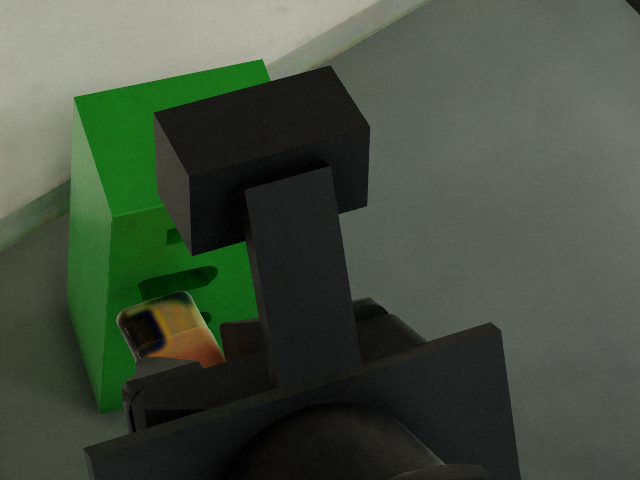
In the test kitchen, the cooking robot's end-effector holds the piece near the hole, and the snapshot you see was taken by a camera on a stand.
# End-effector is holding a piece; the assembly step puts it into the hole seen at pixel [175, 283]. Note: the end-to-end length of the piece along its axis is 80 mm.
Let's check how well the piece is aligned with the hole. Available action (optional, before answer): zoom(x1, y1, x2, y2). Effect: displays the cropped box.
zoom(0, 160, 260, 420)
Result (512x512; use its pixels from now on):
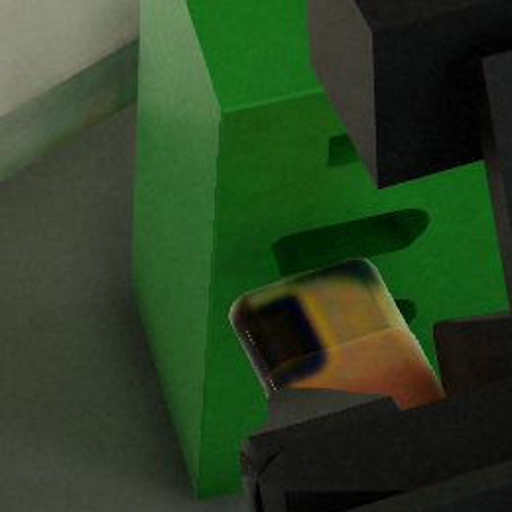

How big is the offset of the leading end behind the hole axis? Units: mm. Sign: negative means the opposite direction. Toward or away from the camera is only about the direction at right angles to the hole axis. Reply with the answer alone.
-3.6

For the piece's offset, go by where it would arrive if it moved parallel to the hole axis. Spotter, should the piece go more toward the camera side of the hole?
No

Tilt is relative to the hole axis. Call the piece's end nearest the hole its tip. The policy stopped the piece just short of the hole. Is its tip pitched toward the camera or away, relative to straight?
Its tip is pitched away from the camera.

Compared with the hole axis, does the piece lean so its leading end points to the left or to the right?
left

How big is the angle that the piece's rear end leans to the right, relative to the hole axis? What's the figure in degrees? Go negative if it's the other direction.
8

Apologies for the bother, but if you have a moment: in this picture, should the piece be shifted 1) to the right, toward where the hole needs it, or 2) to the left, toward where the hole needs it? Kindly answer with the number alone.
1

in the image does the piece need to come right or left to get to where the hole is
right

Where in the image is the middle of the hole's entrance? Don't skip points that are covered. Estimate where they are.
[346, 242]

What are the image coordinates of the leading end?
[300, 292]

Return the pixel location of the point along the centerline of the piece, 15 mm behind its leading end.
[340, 368]

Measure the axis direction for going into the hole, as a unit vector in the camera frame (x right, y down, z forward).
[-0.31, -0.83, 0.47]

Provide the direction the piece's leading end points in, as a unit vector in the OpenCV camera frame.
[-0.41, -0.70, 0.59]

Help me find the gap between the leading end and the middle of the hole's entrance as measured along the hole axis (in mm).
7.2 mm

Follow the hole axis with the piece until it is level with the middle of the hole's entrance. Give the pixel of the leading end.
[286, 249]
